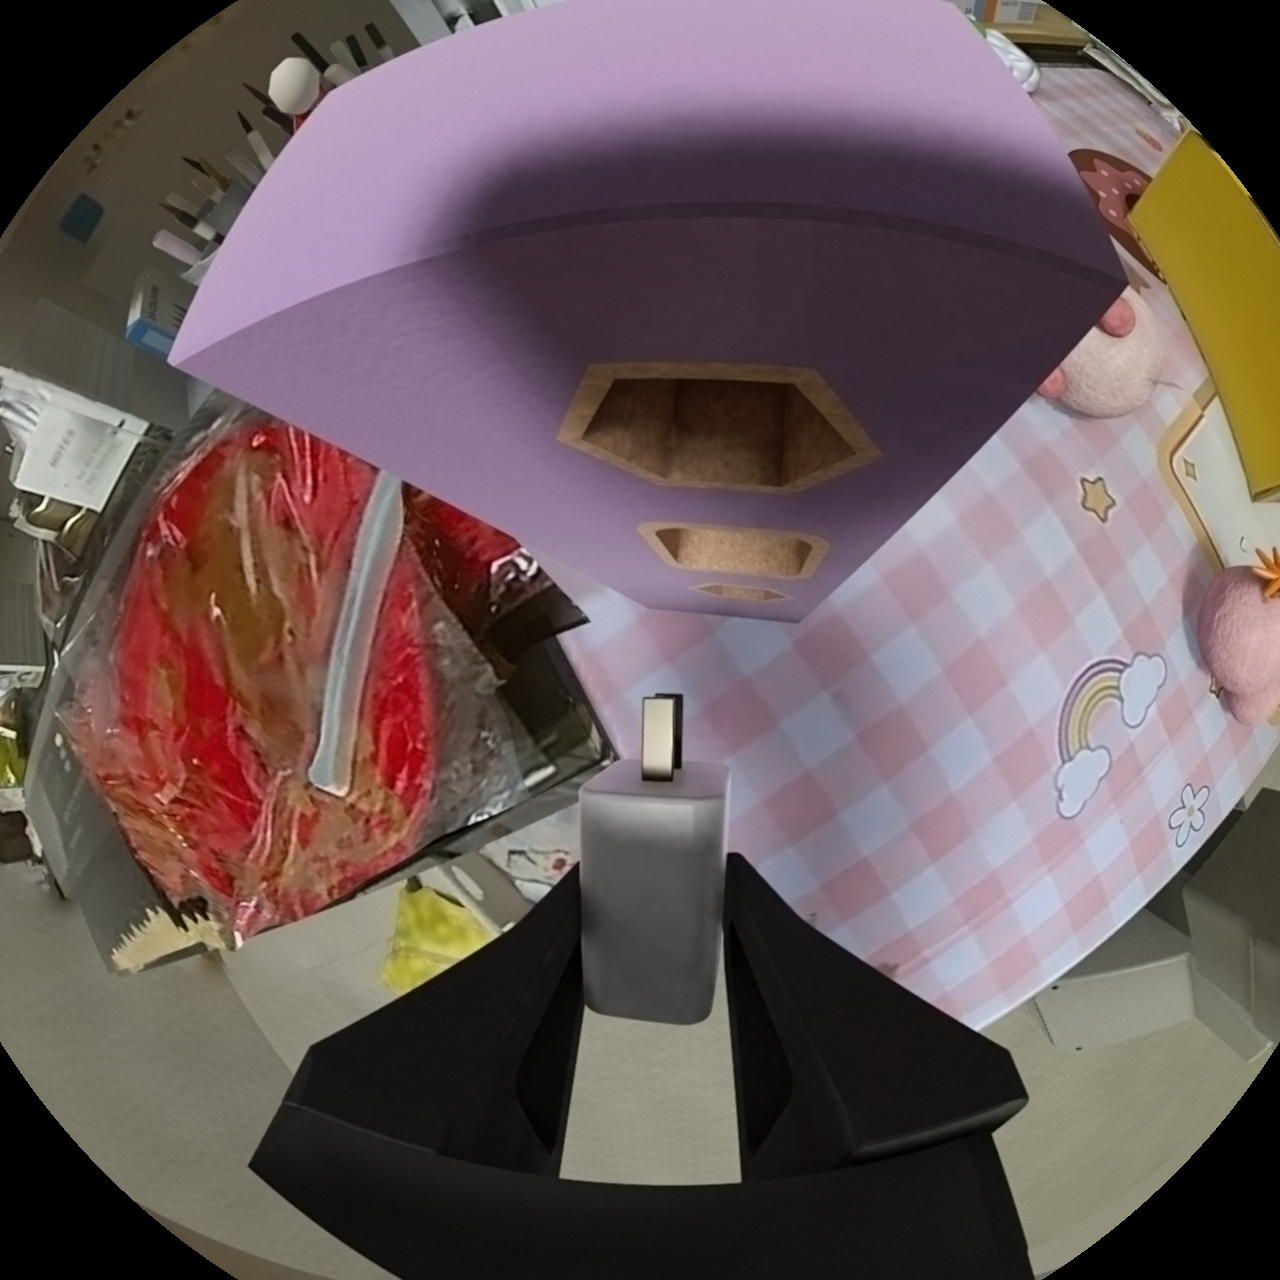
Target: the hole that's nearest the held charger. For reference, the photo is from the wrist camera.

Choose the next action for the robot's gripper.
Swing the held charger's rear end 5.9 degrees to the left, pivoting on its leading end. Shift the held charger 11 mm to the right and 2 mm nearer to the camera. Then slide it straight in.

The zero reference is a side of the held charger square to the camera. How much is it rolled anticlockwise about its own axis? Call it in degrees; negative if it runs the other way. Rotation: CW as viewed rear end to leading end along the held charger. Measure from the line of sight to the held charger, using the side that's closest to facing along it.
9.2

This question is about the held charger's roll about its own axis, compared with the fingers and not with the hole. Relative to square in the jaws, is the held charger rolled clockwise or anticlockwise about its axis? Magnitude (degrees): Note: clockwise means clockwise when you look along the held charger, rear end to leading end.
9.3 degrees anticlockwise

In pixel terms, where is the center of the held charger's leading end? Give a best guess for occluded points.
[664, 695]

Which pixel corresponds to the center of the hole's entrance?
[735, 555]

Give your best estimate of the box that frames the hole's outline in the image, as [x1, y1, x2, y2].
[649, 526, 816, 577]

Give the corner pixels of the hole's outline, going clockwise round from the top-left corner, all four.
[649, 526], [816, 540], [797, 577], [679, 566]

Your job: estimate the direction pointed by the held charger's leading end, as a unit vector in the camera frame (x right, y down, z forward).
[0.01, -1.00, 0.05]

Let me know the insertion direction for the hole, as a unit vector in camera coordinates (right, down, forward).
[0.11, -0.99, 0.02]

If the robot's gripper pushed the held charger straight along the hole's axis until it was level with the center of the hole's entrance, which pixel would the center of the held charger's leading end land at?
[680, 552]
